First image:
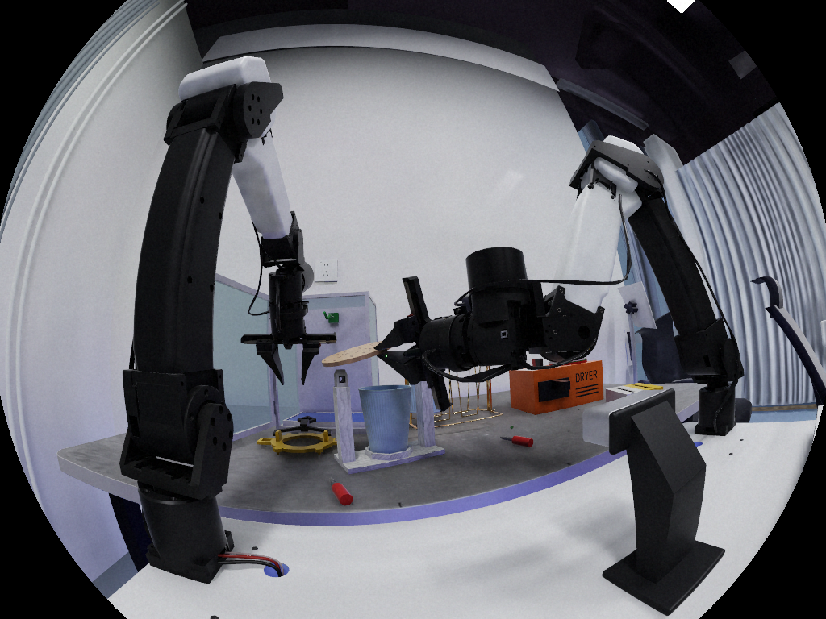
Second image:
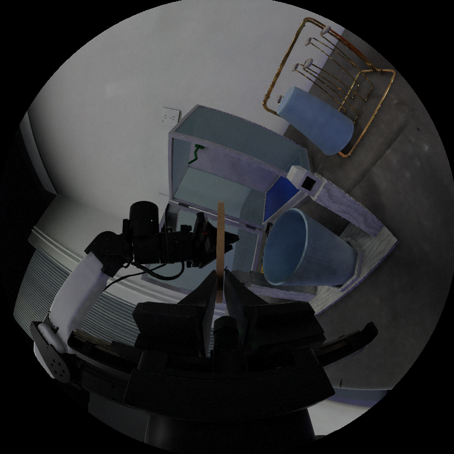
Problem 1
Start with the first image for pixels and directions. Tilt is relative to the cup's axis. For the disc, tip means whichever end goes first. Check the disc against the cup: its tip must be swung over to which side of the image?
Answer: Left
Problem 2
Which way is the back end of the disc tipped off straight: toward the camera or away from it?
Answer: The back end is tipped toward the camera.
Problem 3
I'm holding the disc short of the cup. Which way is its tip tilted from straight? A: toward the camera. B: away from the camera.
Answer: B
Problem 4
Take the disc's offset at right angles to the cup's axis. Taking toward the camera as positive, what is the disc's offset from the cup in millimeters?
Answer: 7.4 mm
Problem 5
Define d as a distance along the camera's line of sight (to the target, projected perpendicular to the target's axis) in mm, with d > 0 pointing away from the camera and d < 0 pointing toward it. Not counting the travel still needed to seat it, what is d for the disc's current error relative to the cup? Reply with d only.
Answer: -7.4
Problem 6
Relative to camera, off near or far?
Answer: Near
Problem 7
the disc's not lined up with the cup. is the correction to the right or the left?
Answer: to the right
